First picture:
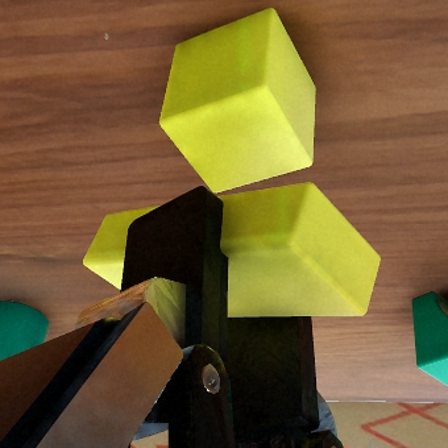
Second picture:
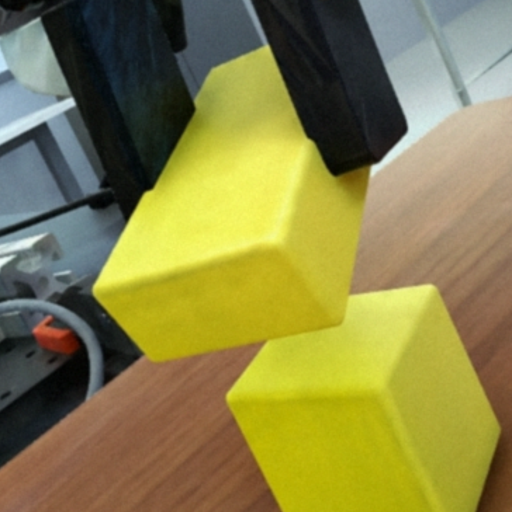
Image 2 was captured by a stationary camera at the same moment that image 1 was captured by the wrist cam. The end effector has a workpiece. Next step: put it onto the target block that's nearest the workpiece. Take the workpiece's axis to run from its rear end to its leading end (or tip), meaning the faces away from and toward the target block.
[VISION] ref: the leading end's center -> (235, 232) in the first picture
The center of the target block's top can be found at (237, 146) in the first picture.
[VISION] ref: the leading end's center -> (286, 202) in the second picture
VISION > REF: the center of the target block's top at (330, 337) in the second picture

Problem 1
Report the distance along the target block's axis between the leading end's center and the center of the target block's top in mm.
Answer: 24 mm
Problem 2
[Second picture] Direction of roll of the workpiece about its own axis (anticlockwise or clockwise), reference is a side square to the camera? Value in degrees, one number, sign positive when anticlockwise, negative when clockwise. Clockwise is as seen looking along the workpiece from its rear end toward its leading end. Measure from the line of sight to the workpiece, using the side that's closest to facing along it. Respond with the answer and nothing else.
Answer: -29
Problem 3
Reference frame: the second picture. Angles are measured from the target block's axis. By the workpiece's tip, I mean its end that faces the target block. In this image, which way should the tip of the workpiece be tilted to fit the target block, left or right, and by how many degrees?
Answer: Left, 6 degrees
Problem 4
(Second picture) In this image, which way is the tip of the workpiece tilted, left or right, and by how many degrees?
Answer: Right, 6 degrees
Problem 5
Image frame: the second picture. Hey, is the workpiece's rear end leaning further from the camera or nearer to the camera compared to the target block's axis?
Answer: nearer
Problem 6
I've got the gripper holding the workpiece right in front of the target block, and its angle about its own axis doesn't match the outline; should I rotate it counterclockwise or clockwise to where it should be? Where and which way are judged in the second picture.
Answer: Rotate it 9° clockwise.
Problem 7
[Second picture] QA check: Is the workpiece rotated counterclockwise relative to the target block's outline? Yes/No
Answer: Yes
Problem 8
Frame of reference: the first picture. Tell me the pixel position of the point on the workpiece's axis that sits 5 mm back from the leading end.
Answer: (229, 251)
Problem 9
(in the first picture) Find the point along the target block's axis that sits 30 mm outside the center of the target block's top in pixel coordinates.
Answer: (224, 246)
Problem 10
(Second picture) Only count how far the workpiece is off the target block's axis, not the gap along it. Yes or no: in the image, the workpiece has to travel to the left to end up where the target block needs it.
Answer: Yes
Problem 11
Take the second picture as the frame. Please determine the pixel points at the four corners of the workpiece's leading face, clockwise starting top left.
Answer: (250, 127), (390, 76), (347, 329), (151, 367)
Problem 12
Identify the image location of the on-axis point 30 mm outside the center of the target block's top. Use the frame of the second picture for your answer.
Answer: (252, 174)
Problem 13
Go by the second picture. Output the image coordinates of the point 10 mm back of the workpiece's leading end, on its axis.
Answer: (254, 153)
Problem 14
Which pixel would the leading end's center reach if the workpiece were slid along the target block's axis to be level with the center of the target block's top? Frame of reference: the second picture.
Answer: (348, 334)
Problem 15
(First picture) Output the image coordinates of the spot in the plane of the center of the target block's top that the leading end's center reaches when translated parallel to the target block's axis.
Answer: (244, 154)
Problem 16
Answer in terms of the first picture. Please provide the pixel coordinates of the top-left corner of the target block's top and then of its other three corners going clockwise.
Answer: (154, 122), (266, 86), (316, 169), (212, 196)
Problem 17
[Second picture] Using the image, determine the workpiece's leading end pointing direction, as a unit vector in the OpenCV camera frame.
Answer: [0.52, 0.77, 0.37]
